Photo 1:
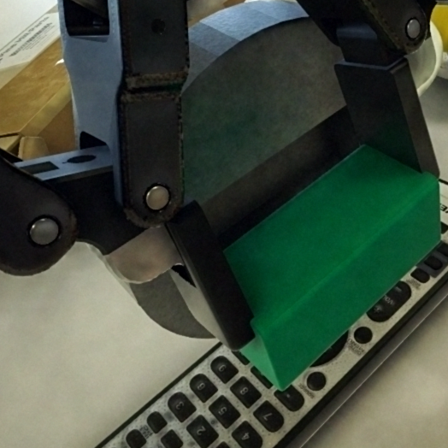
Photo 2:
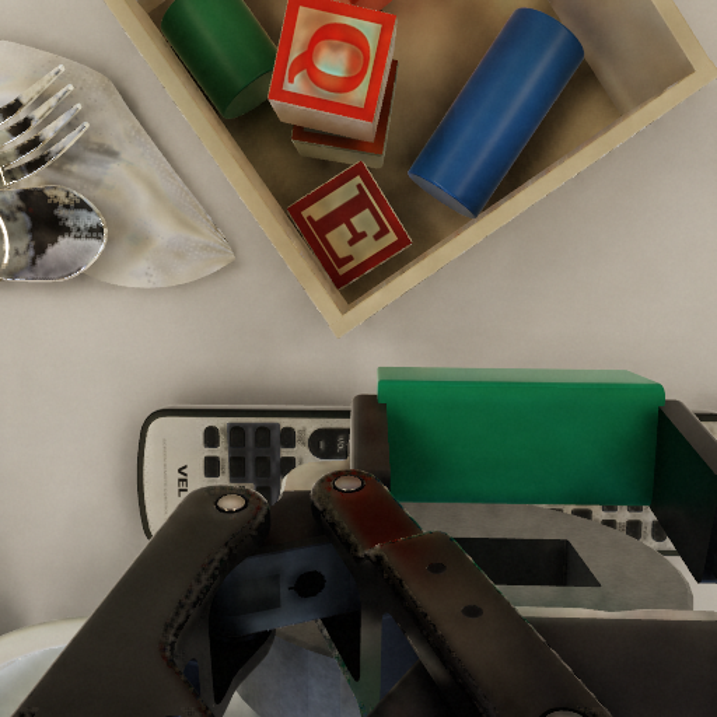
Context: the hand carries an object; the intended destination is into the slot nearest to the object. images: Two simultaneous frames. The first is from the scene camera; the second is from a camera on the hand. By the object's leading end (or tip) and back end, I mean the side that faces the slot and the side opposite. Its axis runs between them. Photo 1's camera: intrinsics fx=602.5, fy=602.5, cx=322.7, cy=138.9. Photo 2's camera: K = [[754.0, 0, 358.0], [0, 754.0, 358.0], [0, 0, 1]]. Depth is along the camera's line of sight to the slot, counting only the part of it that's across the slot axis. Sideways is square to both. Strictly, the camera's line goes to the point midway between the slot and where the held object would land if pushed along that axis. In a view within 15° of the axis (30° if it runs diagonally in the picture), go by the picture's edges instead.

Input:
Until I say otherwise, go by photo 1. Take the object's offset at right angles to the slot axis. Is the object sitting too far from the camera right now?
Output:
No

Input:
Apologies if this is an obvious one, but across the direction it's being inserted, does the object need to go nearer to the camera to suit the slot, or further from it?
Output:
further

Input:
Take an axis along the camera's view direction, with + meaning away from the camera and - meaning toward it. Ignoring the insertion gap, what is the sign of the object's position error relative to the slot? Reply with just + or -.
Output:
-

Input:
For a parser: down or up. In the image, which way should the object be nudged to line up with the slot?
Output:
up
